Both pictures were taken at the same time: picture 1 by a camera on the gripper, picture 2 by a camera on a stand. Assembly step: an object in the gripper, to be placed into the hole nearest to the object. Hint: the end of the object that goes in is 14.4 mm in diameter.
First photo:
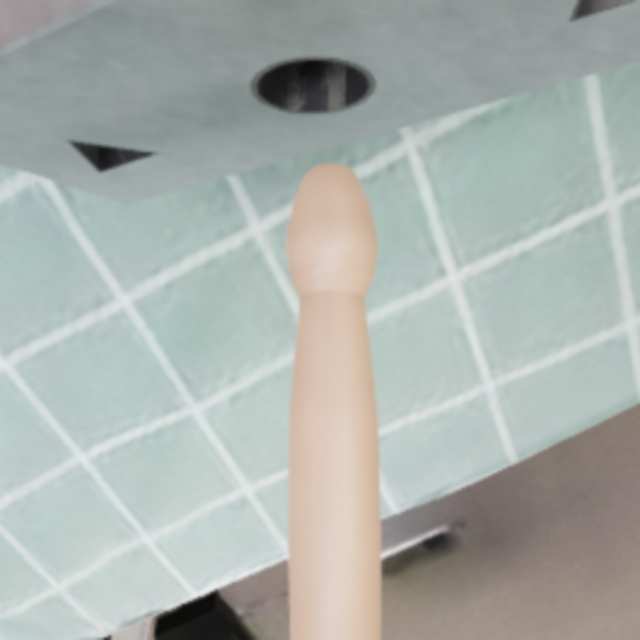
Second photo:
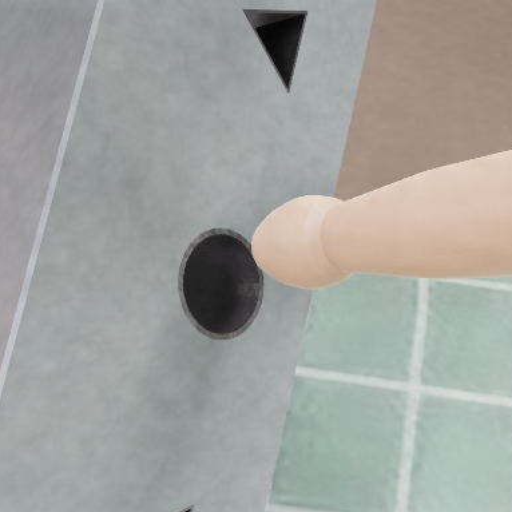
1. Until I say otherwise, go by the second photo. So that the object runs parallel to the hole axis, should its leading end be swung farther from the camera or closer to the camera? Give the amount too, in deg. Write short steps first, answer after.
Leading end at (267, 249)
30 mm back along its center line: (403, 229)
If it were straight, that would be at (412, 244)
The difference has a component of 8.4 px closer to the camera
At about 4.31 px/mm, that's 8.4 / 4.31 = 1.9 mm
Its tail end leans asin(1.9 / 30) = 4° that way, so its leading end points farther from the camera
Answer: closer, 4°
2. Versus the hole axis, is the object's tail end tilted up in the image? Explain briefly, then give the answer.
Leading end at (267, 249)
30 mm back along its center line: (403, 229)
If it were straight, that would be at (412, 244)
The difference has a component of 14.1 px up in the image
At about 7.17 px/mm, that's 14.1 / 7.17 = 2.0 mm
Its tail end leans asin(2.0 / 30) = 4° that way, so its leading end points down in the image
Answer: yes
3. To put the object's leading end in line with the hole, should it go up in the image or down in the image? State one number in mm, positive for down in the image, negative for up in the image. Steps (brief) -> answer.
Leading end at (267, 249), hole at (223, 284)
Gap along the axis ≈ 12.9 mm
Pushed straight in, it lands at (216, 251)
Its miss has a component of 33.4 px up in the image
Scale that way ≈ 5.76 px/mm
Offset = 33.4 / 5.76 = 5.8 mm
Answer: 5.8
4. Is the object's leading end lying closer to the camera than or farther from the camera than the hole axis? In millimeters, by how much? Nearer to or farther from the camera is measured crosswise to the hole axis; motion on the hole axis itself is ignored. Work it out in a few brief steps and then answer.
The second photo: leading end at (267, 249), hole at (223, 284)
The first photo: leading end at (330, 170), hole at (313, 87)
Let g be the gap along the axis, d the offset away from the second photo's camera, and s the offset downward in the second photo
s ≈ -5.8 mm
In the second photo it looks 7.3 mm out along the axis: 0.65 g + 0.76 d + 0.02 s = 7.3
In the first photo it looks 10.1 mm out along the axis: 0.93 g + 0.21 d + 0.29 s = 10.1
Solving: g = 13.0 mm, d = -1.3 mm
Answer: closer, 1.3 mm
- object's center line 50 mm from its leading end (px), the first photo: (334, 503)
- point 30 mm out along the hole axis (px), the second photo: (351, 284)
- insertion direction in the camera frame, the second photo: [-0.76, -0.08, 0.65]
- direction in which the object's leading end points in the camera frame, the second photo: [-0.71, -0.02, 0.70]
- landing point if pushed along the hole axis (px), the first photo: (328, 70)
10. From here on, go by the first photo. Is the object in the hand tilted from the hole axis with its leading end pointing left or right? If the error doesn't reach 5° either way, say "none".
none
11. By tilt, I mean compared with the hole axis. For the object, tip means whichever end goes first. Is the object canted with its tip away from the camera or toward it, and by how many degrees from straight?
Tip away from the camera, 5°
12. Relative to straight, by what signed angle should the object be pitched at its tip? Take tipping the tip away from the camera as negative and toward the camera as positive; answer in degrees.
+5°
